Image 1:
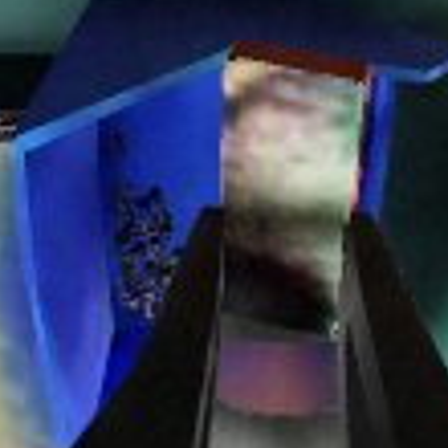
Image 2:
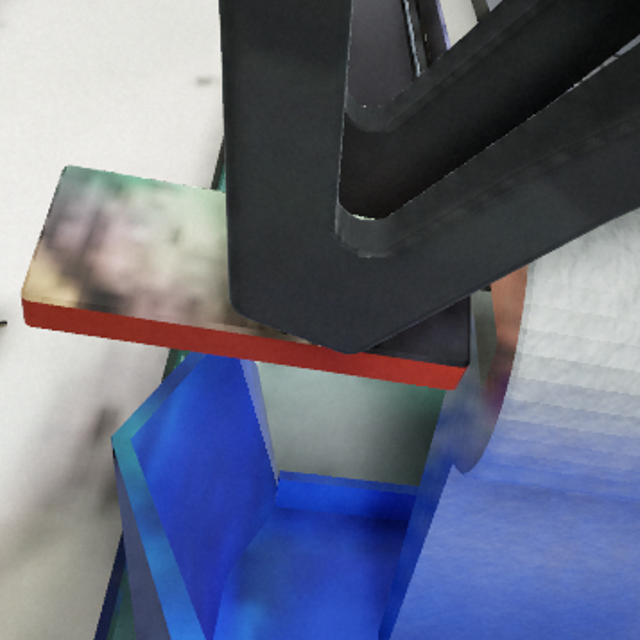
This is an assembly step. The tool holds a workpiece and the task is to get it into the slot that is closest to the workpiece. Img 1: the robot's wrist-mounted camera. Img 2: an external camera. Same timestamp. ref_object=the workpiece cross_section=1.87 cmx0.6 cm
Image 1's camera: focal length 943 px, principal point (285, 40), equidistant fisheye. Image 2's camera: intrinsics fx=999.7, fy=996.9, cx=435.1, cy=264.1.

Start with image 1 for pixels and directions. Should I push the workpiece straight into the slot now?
No. Turn the workpiece 18° anticlockwise, as seen from its rear end. Then slide it straight in.
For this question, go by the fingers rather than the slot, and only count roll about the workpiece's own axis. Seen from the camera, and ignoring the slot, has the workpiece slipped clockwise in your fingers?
Yes
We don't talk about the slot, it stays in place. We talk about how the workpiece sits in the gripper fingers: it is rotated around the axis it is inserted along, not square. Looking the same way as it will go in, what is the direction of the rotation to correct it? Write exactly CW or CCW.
CCW
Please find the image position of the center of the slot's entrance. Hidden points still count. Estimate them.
(279, 325)
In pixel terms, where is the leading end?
(280, 315)
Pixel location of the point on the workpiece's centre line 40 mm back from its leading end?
(295, 105)
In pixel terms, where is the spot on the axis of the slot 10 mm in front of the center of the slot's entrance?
(284, 280)
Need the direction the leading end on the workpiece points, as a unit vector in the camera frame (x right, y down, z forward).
[-0.05, 0.87, 0.49]
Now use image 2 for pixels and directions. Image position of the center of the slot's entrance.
(483, 312)
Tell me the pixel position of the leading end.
(464, 311)
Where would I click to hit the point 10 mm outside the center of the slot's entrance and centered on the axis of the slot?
(399, 298)
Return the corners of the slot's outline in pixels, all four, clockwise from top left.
(484, 241), (498, 343), (481, 391), (470, 286)
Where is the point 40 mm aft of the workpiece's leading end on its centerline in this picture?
(111, 252)
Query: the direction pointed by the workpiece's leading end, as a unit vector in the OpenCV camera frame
[0.97, 0.17, 0.18]
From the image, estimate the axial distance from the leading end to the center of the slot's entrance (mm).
2 mm
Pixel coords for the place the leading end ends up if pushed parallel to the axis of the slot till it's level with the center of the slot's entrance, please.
(482, 314)
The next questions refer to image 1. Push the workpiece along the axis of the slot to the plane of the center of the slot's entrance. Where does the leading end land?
(279, 324)
